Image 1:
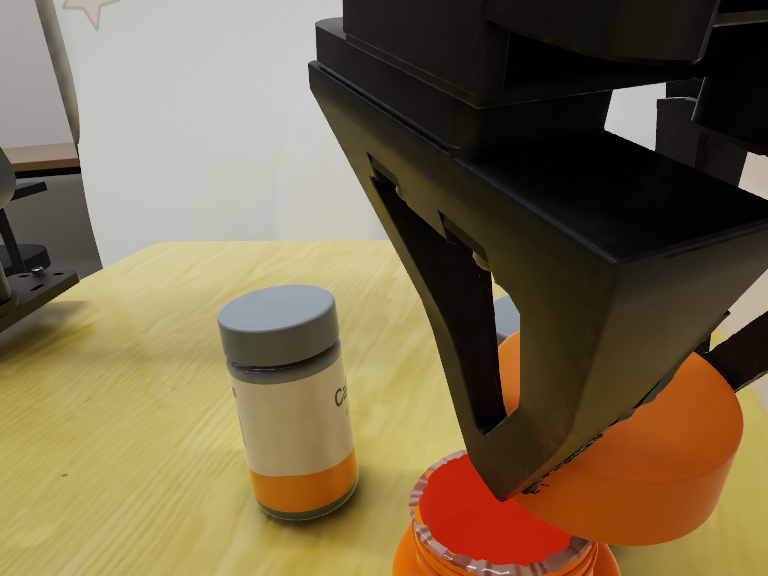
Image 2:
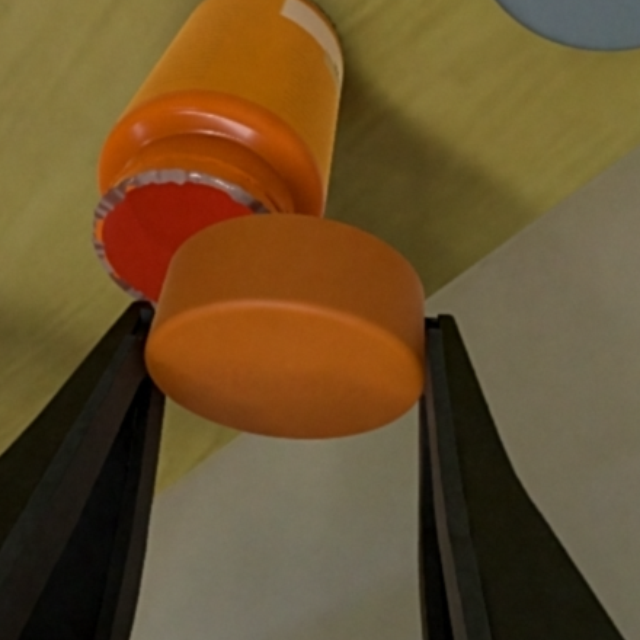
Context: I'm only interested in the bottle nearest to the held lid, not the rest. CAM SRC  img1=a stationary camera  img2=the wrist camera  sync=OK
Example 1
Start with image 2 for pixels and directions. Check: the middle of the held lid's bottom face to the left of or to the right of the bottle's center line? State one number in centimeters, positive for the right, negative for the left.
2.27
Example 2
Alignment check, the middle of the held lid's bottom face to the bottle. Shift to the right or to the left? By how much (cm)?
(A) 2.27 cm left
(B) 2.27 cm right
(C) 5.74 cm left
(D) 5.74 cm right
A
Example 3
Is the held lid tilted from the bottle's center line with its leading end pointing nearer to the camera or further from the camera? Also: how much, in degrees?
Nearer, 10°
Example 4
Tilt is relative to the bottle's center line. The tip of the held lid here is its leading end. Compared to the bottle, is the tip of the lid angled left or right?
Left.
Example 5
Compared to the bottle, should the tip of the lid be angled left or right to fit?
Right.
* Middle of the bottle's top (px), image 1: (500, 500)
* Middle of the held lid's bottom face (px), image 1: (594, 446)
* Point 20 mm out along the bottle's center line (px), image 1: (498, 422)
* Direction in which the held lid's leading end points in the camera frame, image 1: [0.02, 0.86, 0.52]
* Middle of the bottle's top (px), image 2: (190, 253)
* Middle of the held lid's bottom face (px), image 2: (296, 297)
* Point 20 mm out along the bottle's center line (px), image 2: (162, 326)
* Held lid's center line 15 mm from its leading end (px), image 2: (286, 366)
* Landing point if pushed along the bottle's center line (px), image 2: (300, 271)
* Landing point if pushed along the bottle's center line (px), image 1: (593, 474)
